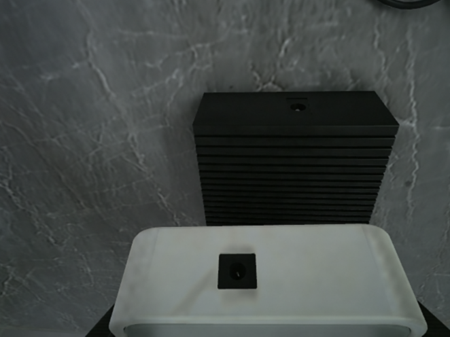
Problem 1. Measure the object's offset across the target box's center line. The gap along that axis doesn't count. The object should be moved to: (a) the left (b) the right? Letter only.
b
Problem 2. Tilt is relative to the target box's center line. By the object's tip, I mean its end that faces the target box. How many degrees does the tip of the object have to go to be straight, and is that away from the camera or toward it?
8.0°, away from the camera
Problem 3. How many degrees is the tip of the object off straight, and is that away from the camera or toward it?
8.0°, toward the camera
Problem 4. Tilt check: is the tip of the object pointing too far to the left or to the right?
left
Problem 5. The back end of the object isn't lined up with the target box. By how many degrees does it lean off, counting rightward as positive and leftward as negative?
+3.0°
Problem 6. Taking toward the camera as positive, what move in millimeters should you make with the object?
-11.0 mm
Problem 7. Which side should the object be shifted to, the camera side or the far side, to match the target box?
The far side, 11.0 mm.
